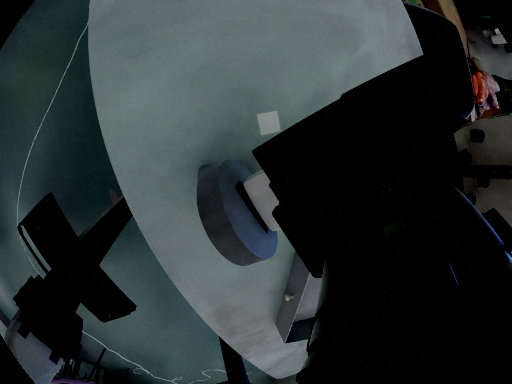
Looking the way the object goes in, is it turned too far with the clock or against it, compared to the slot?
With it

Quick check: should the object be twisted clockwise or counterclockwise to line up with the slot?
counterclockwise

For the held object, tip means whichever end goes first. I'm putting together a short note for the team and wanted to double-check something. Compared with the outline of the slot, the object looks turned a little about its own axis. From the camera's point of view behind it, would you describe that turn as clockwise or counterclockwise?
Clockwise
